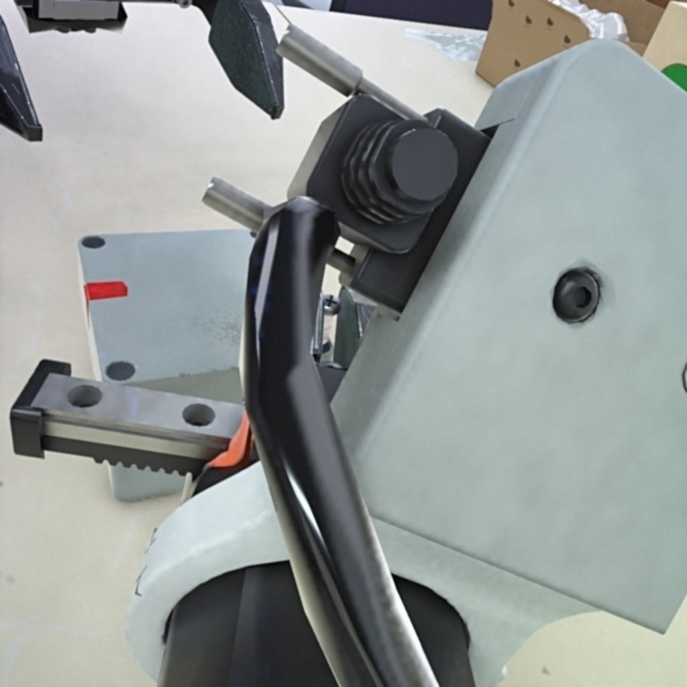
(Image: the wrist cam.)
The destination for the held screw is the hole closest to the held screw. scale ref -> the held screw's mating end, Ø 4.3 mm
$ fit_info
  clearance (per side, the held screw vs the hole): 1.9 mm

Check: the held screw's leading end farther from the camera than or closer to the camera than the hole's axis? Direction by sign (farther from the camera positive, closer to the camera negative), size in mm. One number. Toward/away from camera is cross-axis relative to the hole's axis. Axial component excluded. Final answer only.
-0.4
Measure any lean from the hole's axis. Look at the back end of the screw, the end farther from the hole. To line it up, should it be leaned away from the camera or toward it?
Away
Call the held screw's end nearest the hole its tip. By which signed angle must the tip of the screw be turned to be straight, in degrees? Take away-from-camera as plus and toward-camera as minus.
-20°
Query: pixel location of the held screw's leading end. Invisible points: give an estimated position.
(320, 339)
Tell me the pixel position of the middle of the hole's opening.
(319, 344)
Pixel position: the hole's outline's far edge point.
(320, 337)
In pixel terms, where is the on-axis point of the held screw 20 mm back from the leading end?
(328, 308)
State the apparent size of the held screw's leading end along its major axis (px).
13 px
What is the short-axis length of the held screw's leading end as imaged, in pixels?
11 px
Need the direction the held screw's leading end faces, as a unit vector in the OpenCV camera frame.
[-0.15, 0.48, 0.87]
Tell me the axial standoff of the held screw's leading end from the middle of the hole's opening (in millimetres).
2.6 mm
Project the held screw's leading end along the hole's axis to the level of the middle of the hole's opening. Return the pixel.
(319, 345)
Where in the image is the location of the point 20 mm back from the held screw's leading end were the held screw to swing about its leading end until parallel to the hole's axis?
(331, 291)
